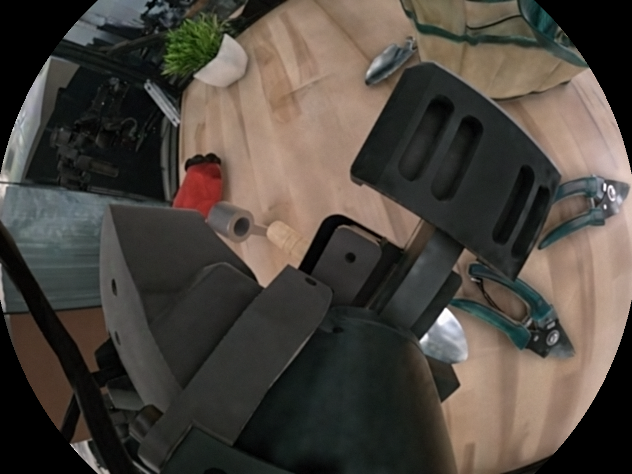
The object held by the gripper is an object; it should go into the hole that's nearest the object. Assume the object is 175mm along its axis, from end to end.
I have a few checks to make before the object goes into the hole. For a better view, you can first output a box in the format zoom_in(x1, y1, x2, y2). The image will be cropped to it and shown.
zoom_in(200, 150, 330, 280)
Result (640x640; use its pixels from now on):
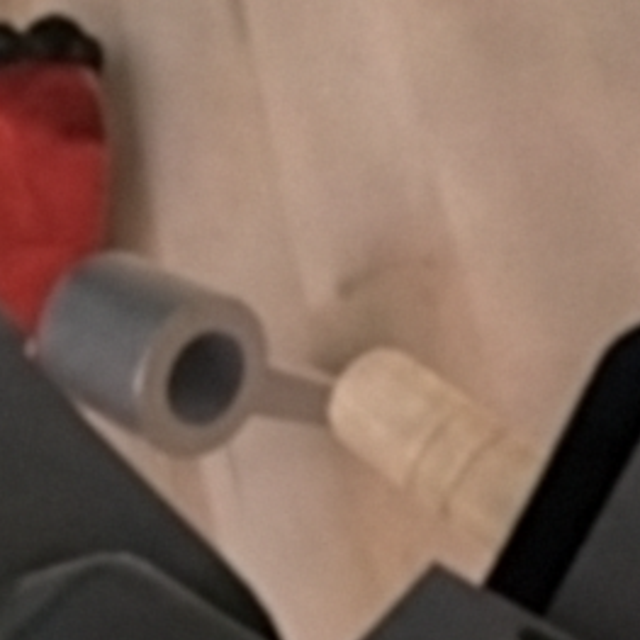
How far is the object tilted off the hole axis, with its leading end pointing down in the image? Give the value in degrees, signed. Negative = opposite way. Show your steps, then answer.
Leading end at [356, 385]
20 mm back along its center line: [449, 453]
If it were straight, that would be at [455, 428]
The difference has a component of 25.6 px down in the image
At about 6.74 px/mm, that's 25.6 / 6.74 = 3.8 mm
Its rear end leans asin(3.8 / 20) = 11° that way, so its leading end points up in the image
Final answer: -11
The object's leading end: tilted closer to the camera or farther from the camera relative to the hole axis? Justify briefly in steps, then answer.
If it were straight, the object would be seen about 52° from end-on
It's seen about 59° from end-on
Its rear end leans 59 - 52 = 7° farther from the camera, so its leading end points closer to the camera
Final answer: Closer
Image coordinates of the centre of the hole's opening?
[206, 379]
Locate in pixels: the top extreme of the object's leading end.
[382, 346]
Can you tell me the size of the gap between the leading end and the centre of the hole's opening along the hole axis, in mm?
30.4
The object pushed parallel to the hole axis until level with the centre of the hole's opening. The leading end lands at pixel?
[232, 331]
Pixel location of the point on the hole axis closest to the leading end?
[329, 438]
